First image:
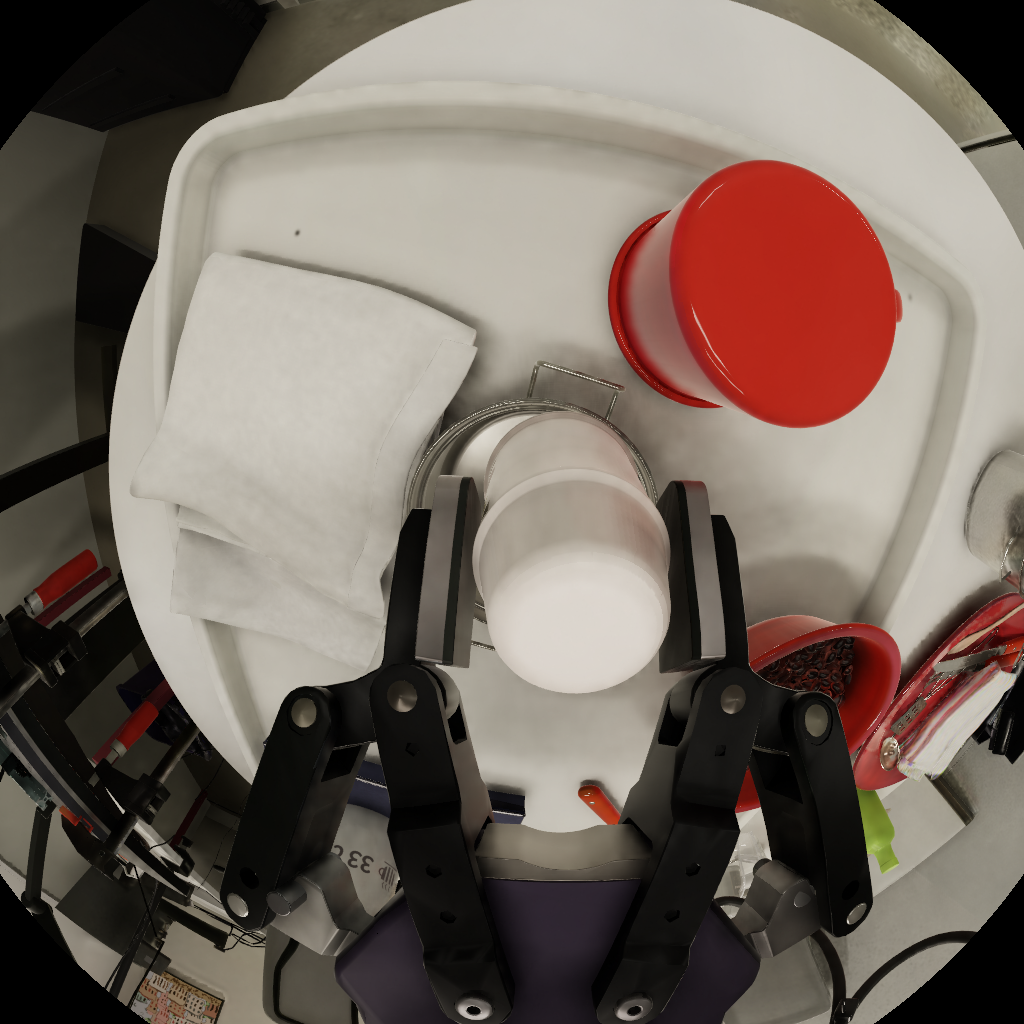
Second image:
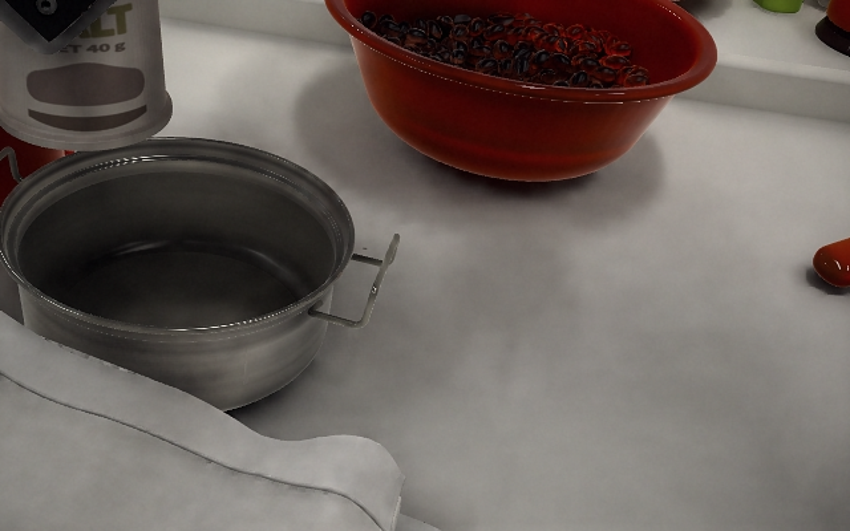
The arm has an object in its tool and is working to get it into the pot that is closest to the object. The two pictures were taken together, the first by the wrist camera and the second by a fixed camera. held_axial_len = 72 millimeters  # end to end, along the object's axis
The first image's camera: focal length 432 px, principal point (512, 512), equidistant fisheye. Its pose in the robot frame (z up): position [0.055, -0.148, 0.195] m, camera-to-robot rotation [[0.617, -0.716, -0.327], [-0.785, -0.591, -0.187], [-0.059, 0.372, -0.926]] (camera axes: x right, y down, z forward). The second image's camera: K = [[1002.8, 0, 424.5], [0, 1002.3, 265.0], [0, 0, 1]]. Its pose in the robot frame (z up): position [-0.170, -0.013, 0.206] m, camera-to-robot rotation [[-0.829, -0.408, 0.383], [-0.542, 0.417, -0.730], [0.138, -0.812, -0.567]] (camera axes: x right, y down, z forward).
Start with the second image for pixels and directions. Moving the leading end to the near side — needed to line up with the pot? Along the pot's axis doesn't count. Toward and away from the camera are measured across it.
yes

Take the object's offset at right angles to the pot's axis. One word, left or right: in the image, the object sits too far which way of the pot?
left

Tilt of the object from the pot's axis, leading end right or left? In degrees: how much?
1° right
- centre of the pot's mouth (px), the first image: (532, 529)
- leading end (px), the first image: (561, 487)
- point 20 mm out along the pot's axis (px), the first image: (531, 553)
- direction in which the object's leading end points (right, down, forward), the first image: [0.06, -0.36, 0.93]
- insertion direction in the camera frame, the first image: [0.06, -0.37, 0.93]
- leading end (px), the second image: (85, 110)
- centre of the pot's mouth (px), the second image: (182, 220)
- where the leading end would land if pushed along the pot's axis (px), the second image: (91, 198)
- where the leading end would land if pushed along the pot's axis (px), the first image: (557, 462)

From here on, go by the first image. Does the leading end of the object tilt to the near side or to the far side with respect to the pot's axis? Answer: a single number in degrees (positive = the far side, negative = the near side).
1
